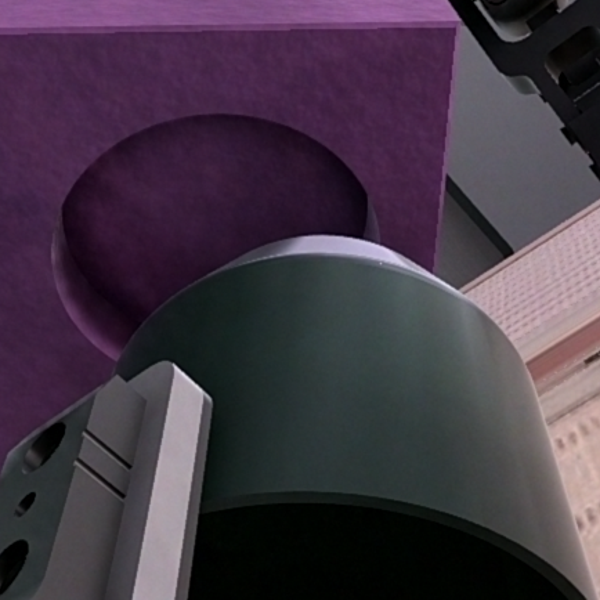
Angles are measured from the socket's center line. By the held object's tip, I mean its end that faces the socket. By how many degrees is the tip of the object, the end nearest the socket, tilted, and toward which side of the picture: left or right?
7° to the right
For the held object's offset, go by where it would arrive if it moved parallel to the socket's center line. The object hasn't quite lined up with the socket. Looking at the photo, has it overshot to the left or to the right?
It has overshot to the right.
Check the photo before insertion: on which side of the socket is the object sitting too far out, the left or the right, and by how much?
The right, 19 mm
